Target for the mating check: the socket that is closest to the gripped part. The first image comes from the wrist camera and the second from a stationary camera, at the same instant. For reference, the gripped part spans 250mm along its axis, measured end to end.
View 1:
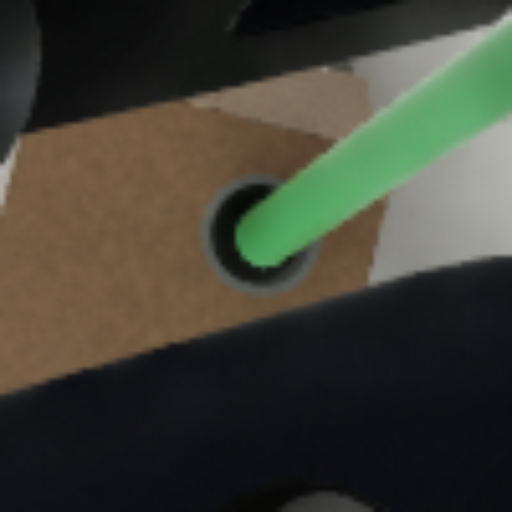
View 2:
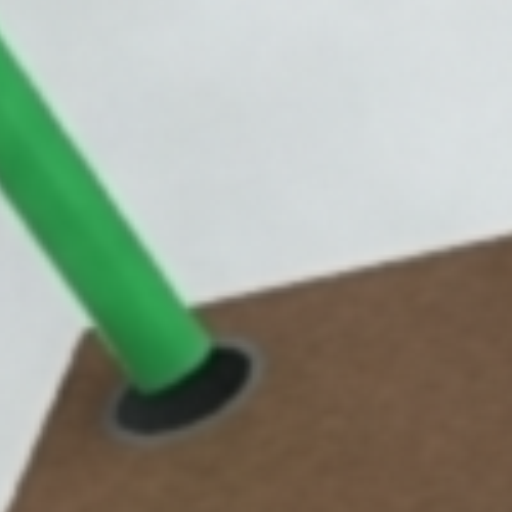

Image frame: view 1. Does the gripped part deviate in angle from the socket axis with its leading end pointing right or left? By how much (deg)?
9.9° left

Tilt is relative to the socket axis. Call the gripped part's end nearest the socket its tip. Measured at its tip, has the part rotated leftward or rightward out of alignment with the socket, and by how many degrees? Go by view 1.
Leftward, 9.9°

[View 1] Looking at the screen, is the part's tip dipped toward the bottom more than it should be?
Yes

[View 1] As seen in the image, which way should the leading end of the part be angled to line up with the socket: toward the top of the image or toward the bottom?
top
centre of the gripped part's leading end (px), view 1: (263, 237)
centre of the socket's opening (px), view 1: (261, 235)
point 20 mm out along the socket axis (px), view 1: (277, 241)
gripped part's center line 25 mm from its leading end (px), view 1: (317, 202)
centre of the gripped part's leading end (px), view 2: (175, 367)
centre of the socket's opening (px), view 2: (182, 389)
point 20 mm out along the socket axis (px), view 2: (103, 209)
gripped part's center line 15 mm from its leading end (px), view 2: (86, 235)
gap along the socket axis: 2.5 mm
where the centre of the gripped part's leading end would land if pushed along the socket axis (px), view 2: (185, 388)
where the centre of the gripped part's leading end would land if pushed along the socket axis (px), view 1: (261, 237)
